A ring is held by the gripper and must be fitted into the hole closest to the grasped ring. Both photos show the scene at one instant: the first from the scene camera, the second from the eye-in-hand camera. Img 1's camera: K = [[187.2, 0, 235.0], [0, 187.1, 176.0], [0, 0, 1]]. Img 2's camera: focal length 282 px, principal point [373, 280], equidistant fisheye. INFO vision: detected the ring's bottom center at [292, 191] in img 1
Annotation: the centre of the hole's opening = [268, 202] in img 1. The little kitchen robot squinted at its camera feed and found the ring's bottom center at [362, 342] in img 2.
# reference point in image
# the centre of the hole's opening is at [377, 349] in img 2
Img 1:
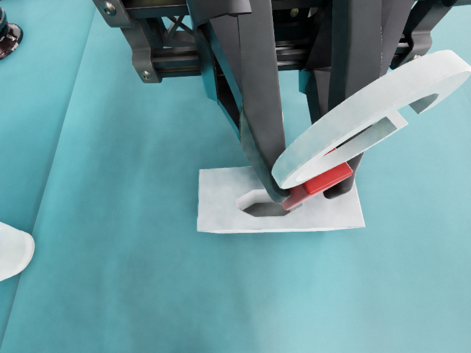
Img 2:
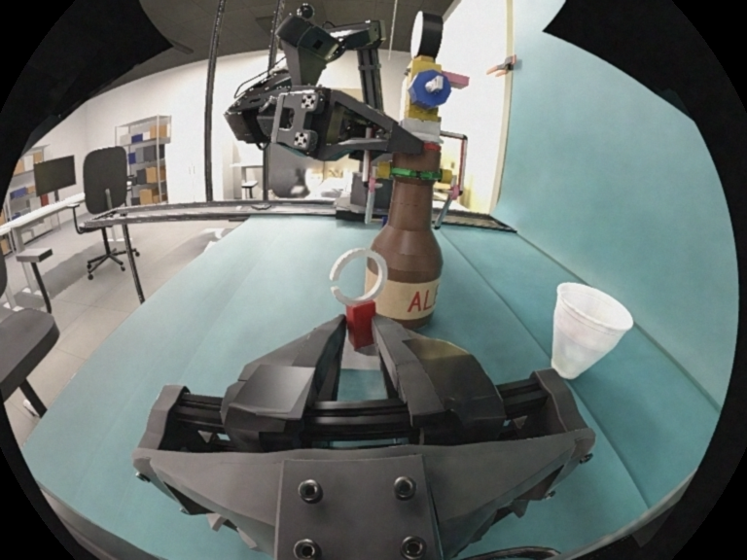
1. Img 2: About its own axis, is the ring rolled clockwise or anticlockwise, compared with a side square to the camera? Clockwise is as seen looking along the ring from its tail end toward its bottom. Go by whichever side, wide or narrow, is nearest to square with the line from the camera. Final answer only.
Anticlockwise

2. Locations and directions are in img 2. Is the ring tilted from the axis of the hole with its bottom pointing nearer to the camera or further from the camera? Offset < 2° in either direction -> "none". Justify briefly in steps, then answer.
If it were straight, the ring would be seen about 52° from end-on
It's seen about 51° from end-on
Its tail end leans 52 - 51 = 1° nearer to the camera, so its bottom points further from the camera
So: none

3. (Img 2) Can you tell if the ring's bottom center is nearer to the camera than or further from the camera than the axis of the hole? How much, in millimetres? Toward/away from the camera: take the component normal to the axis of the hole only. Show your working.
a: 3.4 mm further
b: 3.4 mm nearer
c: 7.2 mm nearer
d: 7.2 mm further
Bottom at [362, 342], hole at [377, 349]
Gap along the axis ≈ 7.7 mm
Pushed straight in, it lands at [361, 352]
Its miss has a component of 3.6 px nearer to the camera
Scale that way ≈ 1.05 px/mm
Offset = 3.6 / 1.05 = 3.4 mm
So: b

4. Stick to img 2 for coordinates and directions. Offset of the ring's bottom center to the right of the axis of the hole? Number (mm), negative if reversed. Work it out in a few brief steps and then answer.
Bottom at [362, 342], hole at [377, 349]
Gap along the axis ≈ 7.7 mm
Pushed straight in, it lands at [361, 352]
Its miss has a component of 15.5 px to the left
Scale that way ≈ 1.64 px/mm
Offset = 15.5 / 1.64 = 9.5 mm
So: -9.5

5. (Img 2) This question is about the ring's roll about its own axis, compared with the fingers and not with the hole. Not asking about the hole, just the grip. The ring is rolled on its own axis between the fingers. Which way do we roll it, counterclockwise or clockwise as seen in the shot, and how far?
Clockwise, 24°

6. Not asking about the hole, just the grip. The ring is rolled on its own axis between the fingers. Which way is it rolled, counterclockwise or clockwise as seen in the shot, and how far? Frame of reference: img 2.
Counterclockwise, 24°

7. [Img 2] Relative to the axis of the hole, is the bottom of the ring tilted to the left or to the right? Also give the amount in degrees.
5° right

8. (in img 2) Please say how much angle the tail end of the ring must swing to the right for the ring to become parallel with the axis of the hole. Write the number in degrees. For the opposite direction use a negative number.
5
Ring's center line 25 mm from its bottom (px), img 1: [316, 170]
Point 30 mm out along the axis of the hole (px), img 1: [272, 184]
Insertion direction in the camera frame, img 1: [0.12, 0.31, 0.94]
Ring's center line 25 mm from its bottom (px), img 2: [360, 306]
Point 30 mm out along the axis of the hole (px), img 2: [381, 308]
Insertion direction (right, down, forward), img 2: [-0.07, 0.90, 0.43]
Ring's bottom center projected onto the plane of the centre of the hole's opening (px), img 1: [289, 195]
